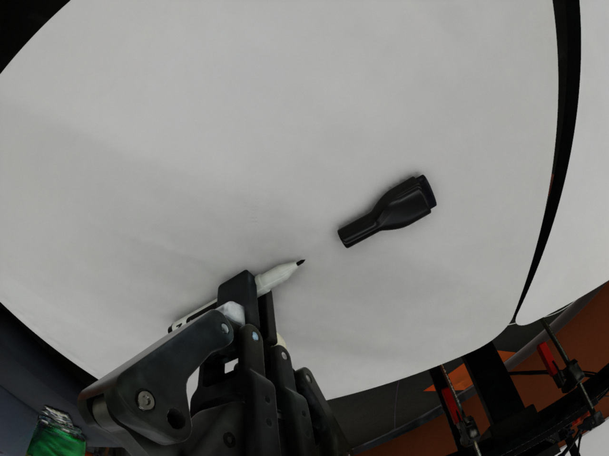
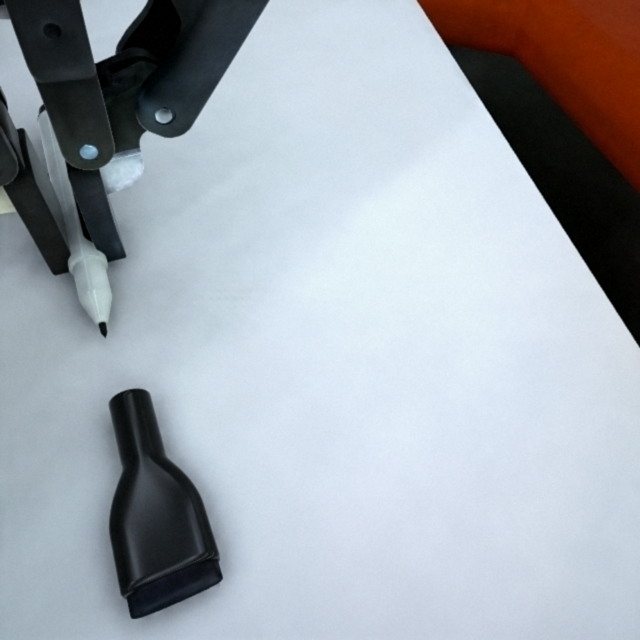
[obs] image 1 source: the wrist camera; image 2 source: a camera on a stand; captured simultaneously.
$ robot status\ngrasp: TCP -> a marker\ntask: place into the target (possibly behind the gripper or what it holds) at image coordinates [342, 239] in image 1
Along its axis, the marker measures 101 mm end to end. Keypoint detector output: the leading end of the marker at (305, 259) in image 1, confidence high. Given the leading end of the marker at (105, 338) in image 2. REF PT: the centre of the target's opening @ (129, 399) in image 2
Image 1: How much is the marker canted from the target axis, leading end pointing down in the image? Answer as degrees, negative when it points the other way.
-2

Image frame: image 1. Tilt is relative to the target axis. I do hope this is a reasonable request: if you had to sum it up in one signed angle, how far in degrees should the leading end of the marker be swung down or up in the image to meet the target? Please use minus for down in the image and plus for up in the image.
-2°

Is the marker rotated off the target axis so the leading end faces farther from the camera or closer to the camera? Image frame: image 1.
farther

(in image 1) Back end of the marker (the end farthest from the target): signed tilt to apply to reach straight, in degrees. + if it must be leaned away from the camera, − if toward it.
2°

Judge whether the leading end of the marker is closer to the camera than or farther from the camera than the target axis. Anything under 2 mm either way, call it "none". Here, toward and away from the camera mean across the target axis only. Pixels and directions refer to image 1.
farther

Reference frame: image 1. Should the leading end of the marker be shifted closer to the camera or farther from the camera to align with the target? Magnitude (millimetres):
3.8 mm closer
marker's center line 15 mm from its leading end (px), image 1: (281, 273)
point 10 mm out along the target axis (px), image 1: (324, 248)
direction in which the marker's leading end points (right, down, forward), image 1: [0.84, -0.51, -0.21]
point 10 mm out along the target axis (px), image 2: (121, 366)
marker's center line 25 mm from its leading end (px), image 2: (89, 269)
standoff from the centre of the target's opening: 21.9 mm
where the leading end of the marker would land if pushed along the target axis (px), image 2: (121, 407)
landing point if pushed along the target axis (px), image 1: (343, 239)

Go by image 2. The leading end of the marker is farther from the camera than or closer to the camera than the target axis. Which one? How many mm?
3.0 mm farther

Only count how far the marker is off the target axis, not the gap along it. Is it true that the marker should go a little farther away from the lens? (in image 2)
No

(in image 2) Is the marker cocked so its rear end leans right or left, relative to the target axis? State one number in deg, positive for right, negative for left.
0
